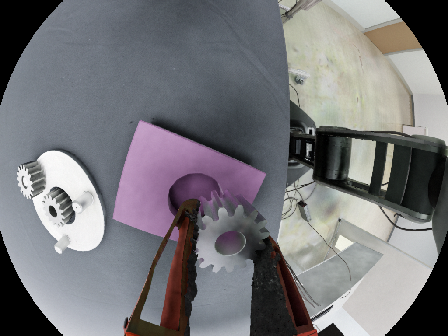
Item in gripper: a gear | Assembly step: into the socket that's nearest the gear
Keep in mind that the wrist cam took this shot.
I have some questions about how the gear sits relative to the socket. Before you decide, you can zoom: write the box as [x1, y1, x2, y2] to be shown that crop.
[140, 140, 270, 270]
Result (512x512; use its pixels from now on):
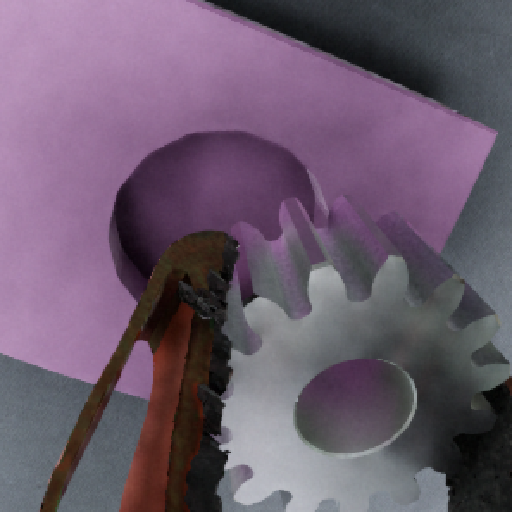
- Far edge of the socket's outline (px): (253, 329)
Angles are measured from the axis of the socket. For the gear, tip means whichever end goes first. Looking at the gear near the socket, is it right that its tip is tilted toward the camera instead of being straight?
No
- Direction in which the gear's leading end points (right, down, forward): [-0.20, -0.16, 0.97]
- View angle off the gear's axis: 30°
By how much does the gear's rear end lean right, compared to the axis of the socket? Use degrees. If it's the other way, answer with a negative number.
-2
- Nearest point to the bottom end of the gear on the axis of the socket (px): (241, 330)
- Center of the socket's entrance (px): (221, 239)
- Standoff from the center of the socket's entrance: 35.9 mm
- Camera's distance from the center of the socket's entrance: 13.2 cm
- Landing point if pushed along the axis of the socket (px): (279, 232)
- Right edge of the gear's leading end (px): (442, 276)
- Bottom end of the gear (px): (318, 319)
